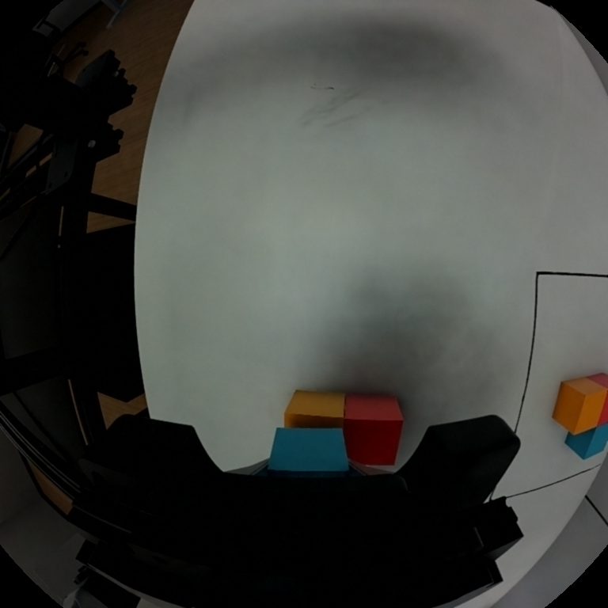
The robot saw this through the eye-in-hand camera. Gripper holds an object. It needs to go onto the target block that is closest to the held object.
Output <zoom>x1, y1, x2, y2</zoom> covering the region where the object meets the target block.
<zoom>250, 380, 370, 500</zoom>
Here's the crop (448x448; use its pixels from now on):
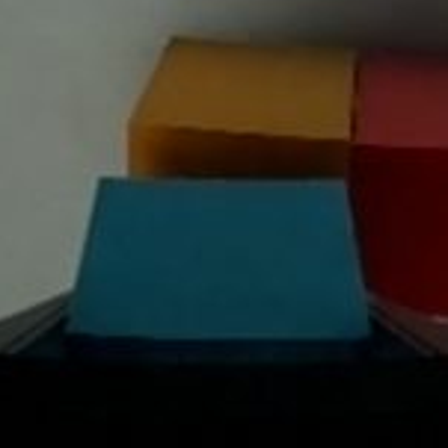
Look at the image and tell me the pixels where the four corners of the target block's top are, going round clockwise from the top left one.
(125, 119), (350, 139), (333, 310), (127, 288)
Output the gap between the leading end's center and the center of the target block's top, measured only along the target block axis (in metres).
0.0166 m
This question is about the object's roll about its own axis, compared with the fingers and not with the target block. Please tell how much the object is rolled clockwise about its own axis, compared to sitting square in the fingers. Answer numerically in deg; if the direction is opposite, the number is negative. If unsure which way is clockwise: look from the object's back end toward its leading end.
0
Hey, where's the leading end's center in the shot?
(219, 271)
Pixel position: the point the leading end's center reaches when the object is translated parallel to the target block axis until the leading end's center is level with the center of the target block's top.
(233, 220)
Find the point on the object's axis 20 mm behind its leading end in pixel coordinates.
(217, 347)
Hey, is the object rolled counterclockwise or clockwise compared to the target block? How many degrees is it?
Counterclockwise, 1°
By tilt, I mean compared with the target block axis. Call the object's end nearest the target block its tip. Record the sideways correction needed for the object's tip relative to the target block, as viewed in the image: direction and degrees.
Right, 8°
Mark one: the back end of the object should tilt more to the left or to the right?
left
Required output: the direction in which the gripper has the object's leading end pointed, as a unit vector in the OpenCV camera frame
[0.03, -0.12, 0.99]
